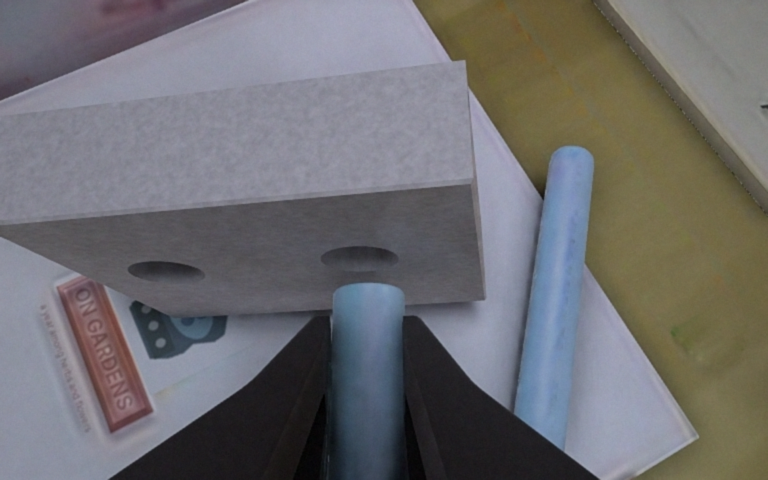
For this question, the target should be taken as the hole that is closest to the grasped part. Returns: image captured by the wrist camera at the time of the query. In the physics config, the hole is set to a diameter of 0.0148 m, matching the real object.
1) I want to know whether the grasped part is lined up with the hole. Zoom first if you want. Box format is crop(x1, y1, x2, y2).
crop(230, 140, 570, 480)
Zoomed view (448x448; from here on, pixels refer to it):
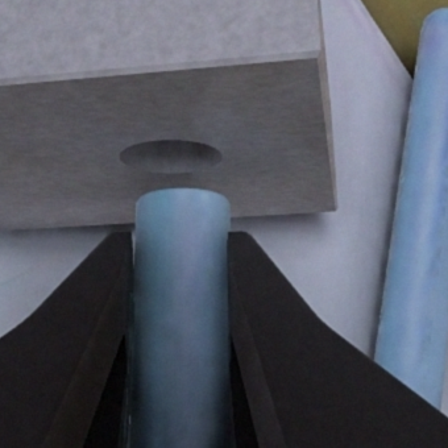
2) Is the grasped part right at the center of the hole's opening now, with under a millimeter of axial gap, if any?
no
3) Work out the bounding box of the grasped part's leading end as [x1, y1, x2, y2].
[136, 187, 229, 213]
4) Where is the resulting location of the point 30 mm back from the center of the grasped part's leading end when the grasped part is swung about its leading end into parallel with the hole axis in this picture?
(183, 417)
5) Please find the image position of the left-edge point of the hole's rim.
(119, 157)
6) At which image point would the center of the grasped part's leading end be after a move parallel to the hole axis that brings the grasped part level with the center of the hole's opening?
(183, 166)
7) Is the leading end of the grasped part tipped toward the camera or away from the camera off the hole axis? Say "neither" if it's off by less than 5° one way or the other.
neither
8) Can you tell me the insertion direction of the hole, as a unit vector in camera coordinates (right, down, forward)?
[-0.01, -0.94, 0.35]
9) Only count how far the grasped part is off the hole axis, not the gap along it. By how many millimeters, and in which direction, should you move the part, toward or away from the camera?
4.2 mm toward the camera
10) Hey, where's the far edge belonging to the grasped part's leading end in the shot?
(182, 213)
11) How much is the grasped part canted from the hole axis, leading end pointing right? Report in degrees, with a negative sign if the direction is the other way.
0.5
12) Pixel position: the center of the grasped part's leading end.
(183, 201)
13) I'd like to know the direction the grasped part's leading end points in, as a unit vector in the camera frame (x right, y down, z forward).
[0.00, -0.93, 0.36]
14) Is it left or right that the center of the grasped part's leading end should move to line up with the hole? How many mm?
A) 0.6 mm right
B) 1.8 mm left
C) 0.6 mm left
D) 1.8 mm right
B
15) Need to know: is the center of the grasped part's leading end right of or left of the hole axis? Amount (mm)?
right, 1.8 mm
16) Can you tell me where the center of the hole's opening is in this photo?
(171, 157)
